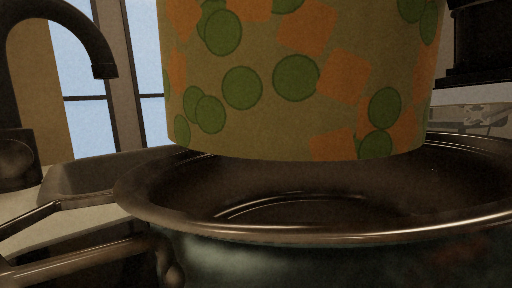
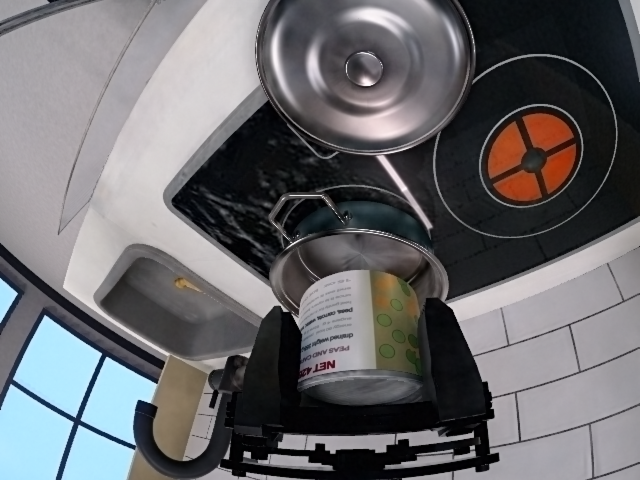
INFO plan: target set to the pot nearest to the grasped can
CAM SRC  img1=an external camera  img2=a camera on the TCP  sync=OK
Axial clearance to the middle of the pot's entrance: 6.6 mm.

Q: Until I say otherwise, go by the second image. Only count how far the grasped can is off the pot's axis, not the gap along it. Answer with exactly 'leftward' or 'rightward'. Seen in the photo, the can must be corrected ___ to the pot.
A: leftward

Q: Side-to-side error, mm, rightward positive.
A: 1.4 mm

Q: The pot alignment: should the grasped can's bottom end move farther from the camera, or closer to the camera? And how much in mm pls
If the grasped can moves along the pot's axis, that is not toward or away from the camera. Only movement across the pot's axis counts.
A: 4.9 mm closer

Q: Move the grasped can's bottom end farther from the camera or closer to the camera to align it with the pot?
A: Closer

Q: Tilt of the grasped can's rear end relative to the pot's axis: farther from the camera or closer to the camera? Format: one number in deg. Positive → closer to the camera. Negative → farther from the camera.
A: 5

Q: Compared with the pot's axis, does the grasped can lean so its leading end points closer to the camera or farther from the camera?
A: Farther

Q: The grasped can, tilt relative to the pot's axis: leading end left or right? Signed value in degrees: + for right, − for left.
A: -5

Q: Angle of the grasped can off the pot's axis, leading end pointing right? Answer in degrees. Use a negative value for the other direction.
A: -5
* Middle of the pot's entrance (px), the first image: (305, 149)
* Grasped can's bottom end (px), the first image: (288, 128)
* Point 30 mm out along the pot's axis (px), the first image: (298, 43)
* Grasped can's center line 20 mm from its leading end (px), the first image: (289, 54)
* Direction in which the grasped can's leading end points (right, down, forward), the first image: [0.00, 0.97, 0.23]
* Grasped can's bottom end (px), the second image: (359, 310)
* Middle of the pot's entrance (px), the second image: (357, 295)
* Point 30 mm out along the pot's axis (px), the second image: (353, 344)
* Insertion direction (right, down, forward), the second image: [0.14, -0.71, 0.69]
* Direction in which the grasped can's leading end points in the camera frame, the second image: [0.05, -0.65, 0.76]
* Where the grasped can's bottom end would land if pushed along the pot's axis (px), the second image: (359, 300)
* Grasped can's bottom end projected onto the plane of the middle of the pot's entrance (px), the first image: (289, 151)

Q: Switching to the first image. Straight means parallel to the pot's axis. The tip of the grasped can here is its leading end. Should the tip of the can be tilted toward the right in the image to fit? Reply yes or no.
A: yes

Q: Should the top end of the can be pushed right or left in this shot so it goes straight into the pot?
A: Left.

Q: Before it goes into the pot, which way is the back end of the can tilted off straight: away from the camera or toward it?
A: The back end is tilted 5° toward the camera.

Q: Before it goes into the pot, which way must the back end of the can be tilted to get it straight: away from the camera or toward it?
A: The back end must be tilted 5° away from the camera.
